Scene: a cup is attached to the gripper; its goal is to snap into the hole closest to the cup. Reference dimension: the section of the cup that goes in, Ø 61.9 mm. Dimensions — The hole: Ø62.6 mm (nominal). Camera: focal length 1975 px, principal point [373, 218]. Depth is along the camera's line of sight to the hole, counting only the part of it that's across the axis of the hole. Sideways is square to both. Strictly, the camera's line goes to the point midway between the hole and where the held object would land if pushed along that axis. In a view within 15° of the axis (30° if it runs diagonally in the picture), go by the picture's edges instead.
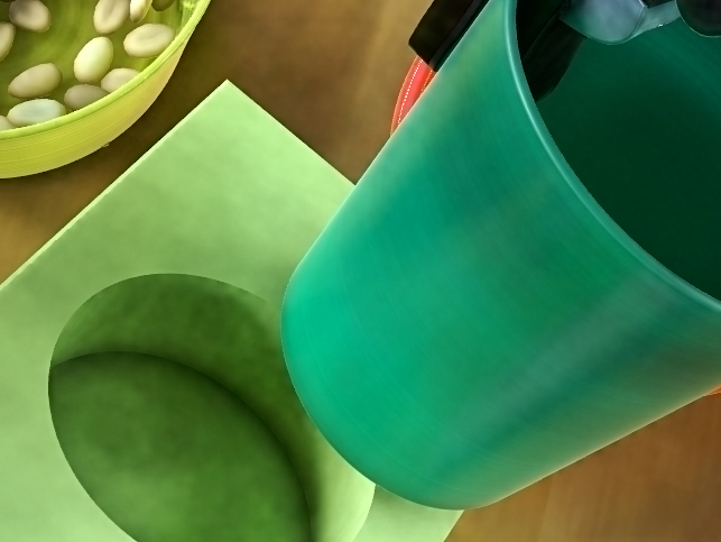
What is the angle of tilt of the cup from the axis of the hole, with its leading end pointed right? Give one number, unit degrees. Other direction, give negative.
-5
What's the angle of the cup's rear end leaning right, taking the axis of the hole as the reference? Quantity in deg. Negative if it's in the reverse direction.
5
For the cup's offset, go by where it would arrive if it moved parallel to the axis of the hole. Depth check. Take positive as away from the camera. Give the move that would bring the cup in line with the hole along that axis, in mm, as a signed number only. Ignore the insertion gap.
-28
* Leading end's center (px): [408, 373]
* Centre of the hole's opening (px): [217, 420]
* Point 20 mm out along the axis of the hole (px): [267, 358]
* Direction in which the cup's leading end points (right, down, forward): [-0.54, 0.53, 0.66]
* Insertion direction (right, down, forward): [-0.47, 0.59, 0.66]
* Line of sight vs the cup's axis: 47°
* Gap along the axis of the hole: 12 mm
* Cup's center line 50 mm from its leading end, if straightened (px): [555, 209]
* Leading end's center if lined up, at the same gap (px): [247, 384]
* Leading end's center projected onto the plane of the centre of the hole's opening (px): [377, 407]
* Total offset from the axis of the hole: 35 mm
